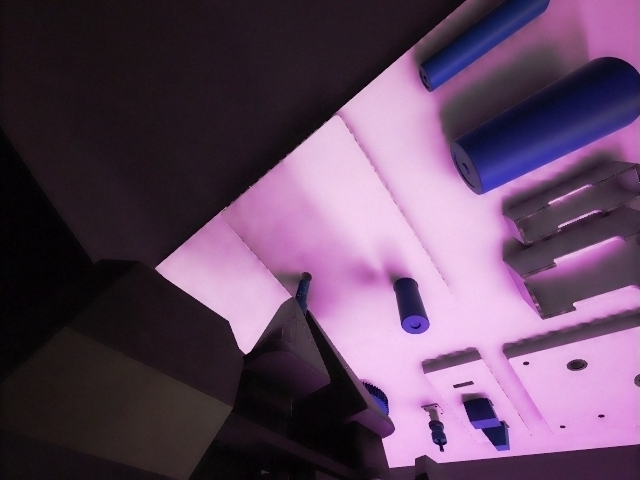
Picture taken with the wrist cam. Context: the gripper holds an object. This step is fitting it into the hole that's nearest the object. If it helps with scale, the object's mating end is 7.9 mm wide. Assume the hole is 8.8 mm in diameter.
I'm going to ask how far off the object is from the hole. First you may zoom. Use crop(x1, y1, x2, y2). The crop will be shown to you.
crop(260, 230, 360, 330)
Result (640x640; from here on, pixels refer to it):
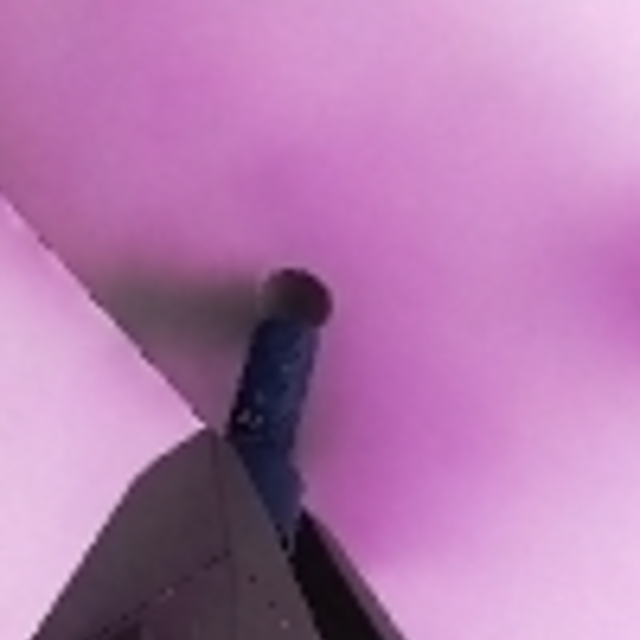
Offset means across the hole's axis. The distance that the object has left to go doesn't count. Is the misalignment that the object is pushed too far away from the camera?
Yes
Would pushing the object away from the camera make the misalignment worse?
Yes
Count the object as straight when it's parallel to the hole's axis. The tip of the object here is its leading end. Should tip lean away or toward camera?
away
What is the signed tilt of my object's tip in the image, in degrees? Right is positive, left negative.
-5°
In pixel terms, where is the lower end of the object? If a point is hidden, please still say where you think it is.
[286, 336]
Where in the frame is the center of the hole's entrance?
[294, 301]
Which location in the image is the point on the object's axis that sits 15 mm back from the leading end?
[259, 438]
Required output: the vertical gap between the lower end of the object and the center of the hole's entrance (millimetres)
2.5 mm
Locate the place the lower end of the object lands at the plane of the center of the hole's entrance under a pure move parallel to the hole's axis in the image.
[291, 324]
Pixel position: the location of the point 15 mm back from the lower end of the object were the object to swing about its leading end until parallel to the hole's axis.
[254, 417]
